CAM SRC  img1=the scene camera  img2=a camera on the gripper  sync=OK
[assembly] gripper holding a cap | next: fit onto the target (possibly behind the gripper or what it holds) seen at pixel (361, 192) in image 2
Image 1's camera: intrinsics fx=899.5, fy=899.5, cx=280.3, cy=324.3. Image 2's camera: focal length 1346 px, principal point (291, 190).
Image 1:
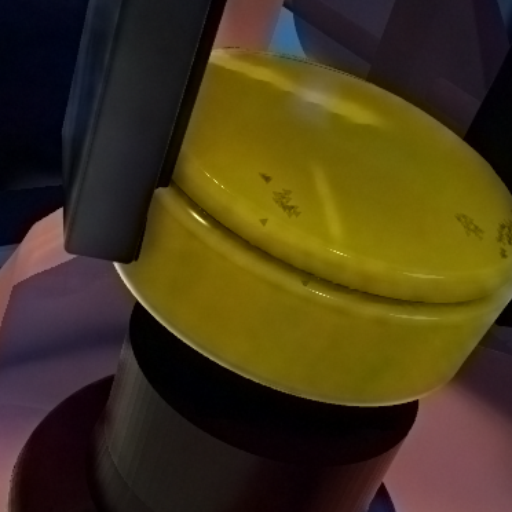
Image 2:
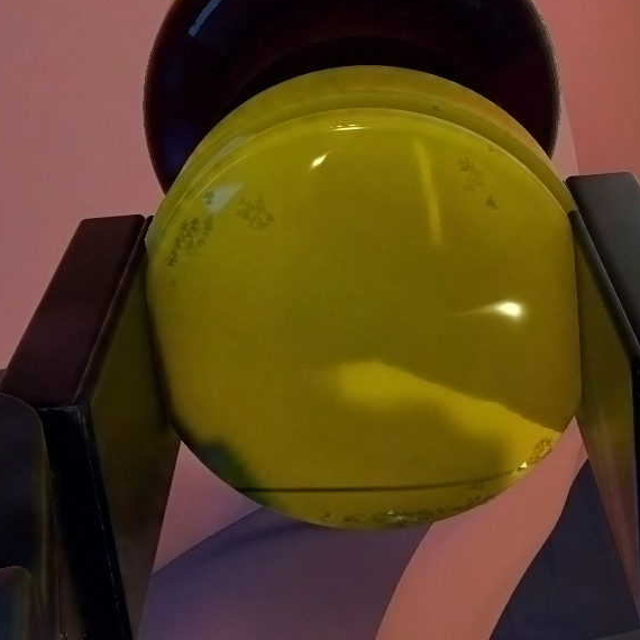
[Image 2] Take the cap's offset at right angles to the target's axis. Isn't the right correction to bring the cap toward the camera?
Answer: Yes

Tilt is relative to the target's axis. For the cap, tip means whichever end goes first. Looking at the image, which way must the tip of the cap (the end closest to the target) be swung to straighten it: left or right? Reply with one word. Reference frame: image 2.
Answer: left

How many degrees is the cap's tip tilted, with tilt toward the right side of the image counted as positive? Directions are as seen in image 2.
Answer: 3°

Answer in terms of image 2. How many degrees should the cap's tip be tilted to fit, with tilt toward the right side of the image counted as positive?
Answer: -3°
